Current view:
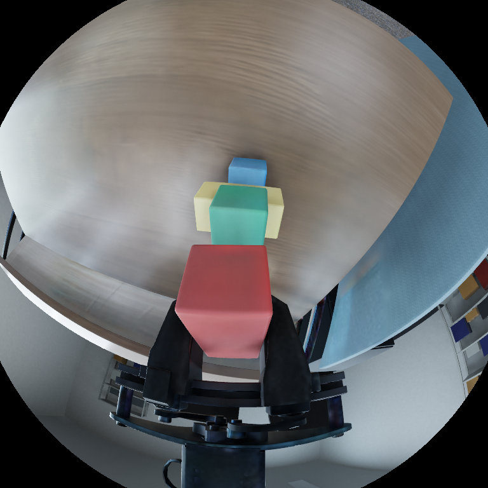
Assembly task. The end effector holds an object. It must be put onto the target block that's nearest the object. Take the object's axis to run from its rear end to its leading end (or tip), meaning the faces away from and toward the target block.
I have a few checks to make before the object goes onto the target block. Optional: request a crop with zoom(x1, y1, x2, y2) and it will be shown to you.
zoom(70, 210, 330, 470)
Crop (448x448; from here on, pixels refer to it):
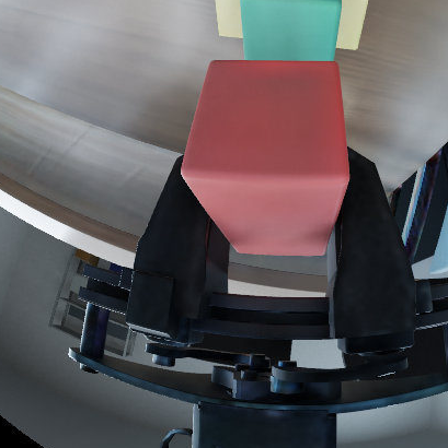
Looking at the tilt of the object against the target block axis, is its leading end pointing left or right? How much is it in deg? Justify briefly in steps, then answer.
Leading end at (279, 134)
20 mm back along its center line: (275, 197)
If it were straight, that would be at (269, 196)
The difference has a component of 6.2 px right
At about 3.89 px/mm, that's 6.2 / 3.89 = 1.6 mm
Its rear end leans asin(1.6 / 20) = 5° that way, so its leading end points left
Final answer: Left, 5°
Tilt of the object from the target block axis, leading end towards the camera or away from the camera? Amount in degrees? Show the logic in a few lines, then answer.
If it were straight, the object would be seen about 56° from end-on
It's seen about 57° from end-on
Its rear end leans 57 - 56 = 1° away from the camera, so its leading end points towards the camera
Final answer: Towards, 1°
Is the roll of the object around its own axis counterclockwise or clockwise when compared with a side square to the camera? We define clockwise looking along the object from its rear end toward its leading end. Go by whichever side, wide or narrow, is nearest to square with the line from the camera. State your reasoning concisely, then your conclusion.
Across its leading end, its midline runs from (230, 132) to (329, 134)
Square to the camera, that would run from (229, 130) to (329, 136)
So it's rolled about 5° counterclockwise
Final answer: Counterclockwise
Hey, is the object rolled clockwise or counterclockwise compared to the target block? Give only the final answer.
Counterclockwise
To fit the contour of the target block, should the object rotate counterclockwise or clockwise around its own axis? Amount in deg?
Clockwise, 3°
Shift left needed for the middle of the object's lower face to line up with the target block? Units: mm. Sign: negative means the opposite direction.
0.4
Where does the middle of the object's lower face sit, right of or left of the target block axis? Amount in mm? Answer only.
Right, 0.4 mm
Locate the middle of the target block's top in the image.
(287, 76)
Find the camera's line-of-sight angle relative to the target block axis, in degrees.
45°
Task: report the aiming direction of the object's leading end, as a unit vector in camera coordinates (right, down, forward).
[0.01, -0.68, 0.73]
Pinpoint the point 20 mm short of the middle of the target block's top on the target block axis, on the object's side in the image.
(280, 122)
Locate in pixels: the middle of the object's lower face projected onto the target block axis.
(278, 134)
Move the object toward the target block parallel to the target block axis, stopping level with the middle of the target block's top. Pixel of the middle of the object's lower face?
(288, 76)
